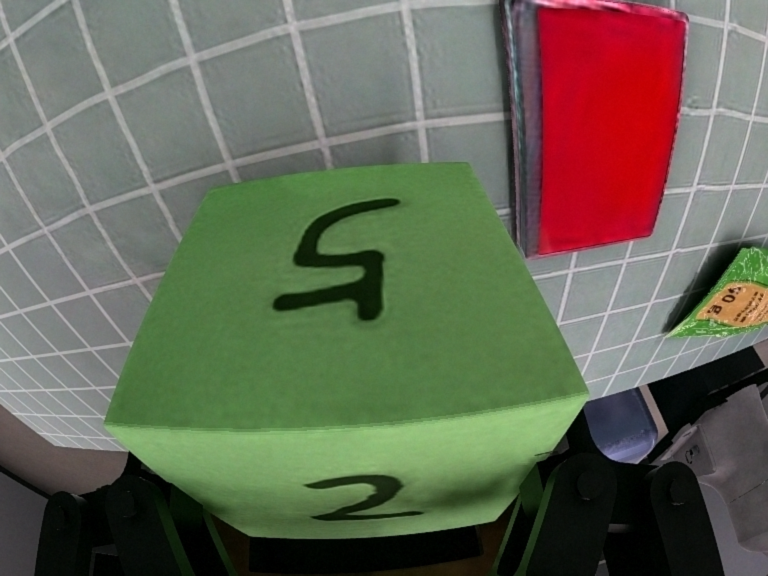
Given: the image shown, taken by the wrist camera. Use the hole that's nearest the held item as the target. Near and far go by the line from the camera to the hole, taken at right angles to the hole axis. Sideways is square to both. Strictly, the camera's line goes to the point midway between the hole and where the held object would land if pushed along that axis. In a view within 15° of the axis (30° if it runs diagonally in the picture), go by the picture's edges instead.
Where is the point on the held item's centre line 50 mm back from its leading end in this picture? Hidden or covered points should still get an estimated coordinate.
(345, 327)

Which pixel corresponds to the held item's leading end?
(365, 429)

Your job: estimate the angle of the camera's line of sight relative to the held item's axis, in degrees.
27.1°

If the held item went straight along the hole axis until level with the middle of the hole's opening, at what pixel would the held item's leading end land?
(370, 439)

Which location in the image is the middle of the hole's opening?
(354, 464)

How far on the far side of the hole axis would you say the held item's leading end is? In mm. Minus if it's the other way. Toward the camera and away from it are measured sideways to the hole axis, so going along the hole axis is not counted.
5.8

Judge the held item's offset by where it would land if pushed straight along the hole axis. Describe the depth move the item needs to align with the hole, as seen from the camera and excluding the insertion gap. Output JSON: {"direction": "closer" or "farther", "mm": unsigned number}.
{"direction": "closer", "mm": 5.8}

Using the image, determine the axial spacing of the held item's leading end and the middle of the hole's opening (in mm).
8.5 mm

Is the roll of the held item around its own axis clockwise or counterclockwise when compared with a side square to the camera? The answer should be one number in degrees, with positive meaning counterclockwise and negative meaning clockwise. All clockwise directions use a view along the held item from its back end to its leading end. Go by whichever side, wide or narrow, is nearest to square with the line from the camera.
-8.4

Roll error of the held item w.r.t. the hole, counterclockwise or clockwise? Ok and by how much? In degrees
Clockwise, 0.8°

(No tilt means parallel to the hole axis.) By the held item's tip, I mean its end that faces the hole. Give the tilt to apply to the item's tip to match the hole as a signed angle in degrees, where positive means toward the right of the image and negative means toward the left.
+5.5°

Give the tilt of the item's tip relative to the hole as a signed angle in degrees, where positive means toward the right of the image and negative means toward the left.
-5.5°
